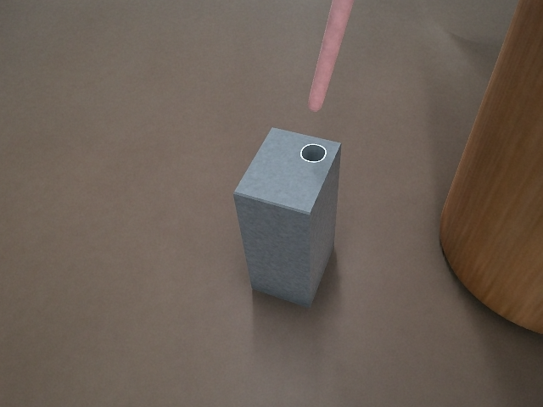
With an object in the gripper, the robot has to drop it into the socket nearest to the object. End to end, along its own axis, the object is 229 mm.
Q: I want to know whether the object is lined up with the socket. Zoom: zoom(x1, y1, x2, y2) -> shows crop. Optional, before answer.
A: zoom(240, 10, 420, 190)
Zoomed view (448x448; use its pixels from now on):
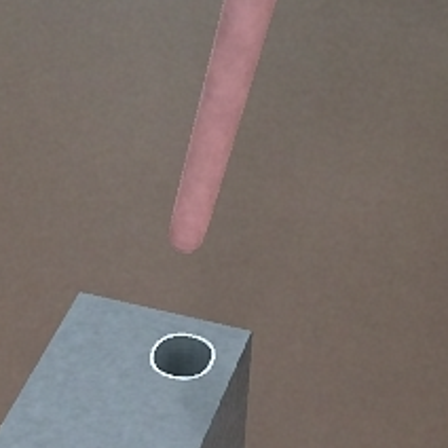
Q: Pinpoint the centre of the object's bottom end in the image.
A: (182, 249)
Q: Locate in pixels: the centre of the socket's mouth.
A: (182, 356)
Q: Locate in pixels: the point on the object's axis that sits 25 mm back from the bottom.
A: (237, 44)
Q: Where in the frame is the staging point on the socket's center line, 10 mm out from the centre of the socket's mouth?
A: (183, 296)
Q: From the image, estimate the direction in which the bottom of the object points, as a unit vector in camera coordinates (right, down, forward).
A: [-0.15, 0.66, 0.74]
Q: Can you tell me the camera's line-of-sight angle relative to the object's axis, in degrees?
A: 55°
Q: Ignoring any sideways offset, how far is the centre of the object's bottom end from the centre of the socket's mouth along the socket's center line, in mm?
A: 17.2 mm
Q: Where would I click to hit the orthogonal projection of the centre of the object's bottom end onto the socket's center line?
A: (183, 248)
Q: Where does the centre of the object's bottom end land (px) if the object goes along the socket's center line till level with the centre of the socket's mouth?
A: (181, 356)
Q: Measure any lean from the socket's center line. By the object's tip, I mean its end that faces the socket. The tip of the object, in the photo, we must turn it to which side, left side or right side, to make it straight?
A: right
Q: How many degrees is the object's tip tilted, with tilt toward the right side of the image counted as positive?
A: -12°
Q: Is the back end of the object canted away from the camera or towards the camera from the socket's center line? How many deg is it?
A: Away, 4°
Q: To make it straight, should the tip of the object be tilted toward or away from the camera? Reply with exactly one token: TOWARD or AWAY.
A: AWAY
